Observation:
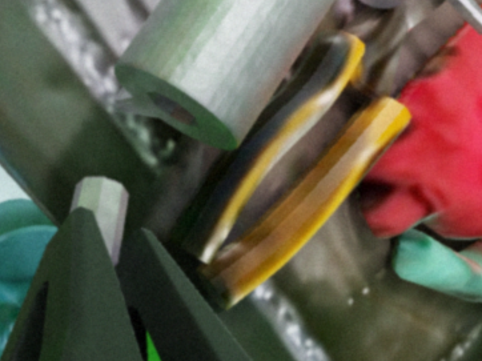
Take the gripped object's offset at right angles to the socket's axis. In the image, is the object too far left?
Yes

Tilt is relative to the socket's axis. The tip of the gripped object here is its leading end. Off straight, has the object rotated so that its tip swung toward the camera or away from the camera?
Away from the camera

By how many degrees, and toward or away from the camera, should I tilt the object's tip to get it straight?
26 degrees, toward the camera.

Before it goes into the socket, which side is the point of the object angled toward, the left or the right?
It's angled toward the left.

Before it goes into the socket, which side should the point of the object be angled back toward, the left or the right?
It should be angled back toward the right.
